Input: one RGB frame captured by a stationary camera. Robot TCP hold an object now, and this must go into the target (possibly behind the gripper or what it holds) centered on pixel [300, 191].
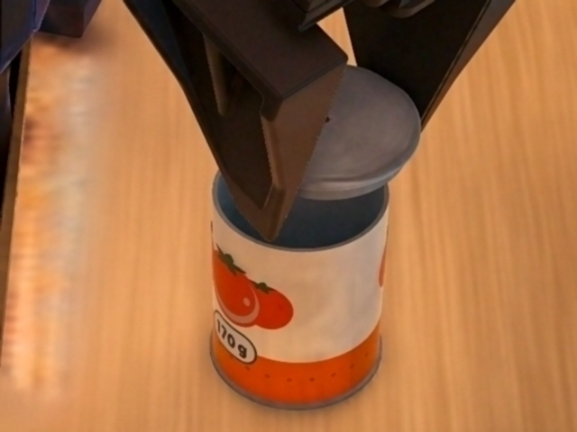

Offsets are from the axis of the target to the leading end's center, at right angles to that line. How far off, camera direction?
5 mm too close to the camera.
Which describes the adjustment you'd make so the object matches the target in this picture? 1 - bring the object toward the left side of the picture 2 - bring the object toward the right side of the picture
1
